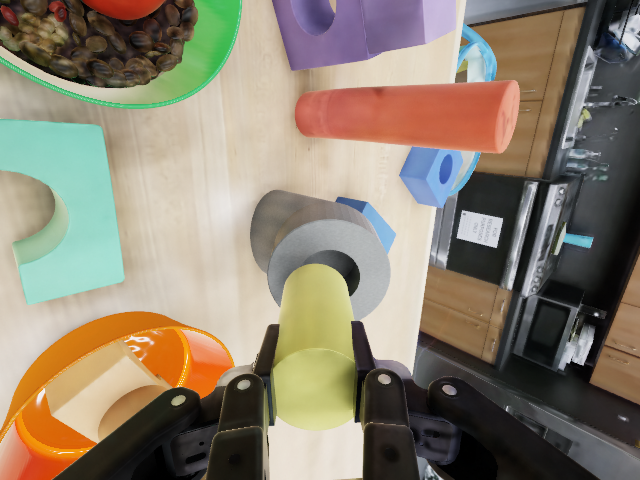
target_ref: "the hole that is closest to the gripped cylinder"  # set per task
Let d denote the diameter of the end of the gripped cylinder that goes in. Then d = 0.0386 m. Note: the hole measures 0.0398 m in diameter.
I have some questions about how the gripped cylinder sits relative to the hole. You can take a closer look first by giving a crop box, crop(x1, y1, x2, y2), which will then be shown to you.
crop(150, 180, 440, 470)
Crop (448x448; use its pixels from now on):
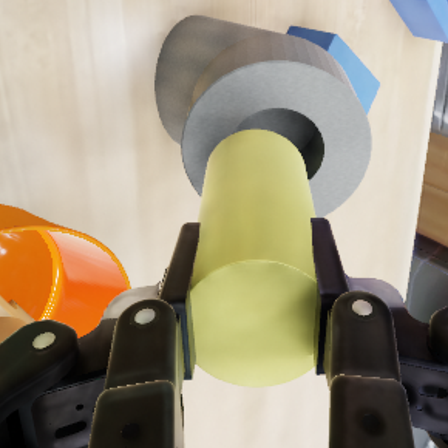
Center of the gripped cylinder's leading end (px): [256, 174]
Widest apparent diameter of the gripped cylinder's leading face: 99 px
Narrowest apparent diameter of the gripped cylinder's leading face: 88 px
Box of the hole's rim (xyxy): [229, 108, 324, 192]
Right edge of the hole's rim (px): [324, 149]
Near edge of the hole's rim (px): [275, 107]
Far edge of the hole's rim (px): [278, 192]
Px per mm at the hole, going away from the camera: 2.1
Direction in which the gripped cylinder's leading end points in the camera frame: [-0.01, -0.34, 0.94]
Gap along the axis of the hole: 15.9 mm
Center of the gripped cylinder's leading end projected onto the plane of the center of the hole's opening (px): [255, 153]

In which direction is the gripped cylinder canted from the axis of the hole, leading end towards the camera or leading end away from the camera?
Away

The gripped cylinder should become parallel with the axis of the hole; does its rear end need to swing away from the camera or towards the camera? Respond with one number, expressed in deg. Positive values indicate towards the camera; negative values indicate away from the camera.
-3

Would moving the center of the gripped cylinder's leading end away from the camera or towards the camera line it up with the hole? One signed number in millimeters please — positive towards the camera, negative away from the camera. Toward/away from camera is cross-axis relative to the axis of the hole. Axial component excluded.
0.5

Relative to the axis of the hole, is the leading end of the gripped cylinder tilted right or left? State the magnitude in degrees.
0°
